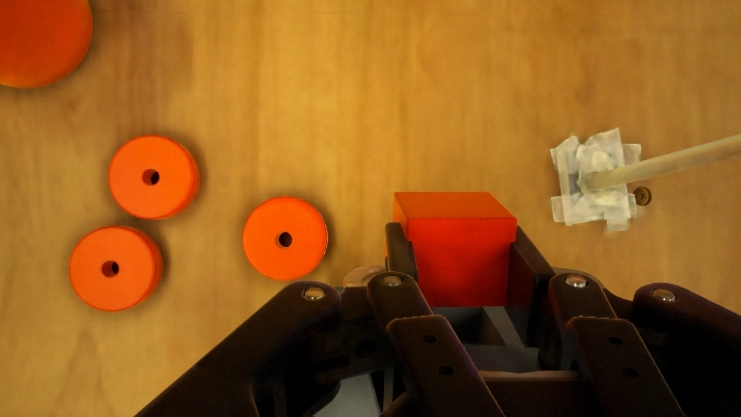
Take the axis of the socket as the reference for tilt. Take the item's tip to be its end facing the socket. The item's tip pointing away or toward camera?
away

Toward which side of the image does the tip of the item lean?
Right

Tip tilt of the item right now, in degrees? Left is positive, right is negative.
-3°

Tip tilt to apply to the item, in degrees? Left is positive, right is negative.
+3°

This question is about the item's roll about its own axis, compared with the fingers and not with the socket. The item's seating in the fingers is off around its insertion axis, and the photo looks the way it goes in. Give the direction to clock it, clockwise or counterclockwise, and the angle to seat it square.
clockwise, 2°

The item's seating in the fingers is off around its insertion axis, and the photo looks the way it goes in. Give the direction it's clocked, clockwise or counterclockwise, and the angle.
counterclockwise, 2°

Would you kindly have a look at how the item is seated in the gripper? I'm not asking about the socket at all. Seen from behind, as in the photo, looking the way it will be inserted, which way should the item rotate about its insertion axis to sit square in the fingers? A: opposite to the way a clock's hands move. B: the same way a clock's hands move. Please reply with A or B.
B

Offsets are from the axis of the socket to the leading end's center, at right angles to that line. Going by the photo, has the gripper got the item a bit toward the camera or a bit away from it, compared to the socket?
A bit toward the camera, 7.5 mm.

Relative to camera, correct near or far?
Far

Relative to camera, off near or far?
Near

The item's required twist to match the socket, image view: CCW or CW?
CW

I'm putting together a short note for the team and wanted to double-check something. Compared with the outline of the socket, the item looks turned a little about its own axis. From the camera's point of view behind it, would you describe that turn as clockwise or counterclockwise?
Counterclockwise
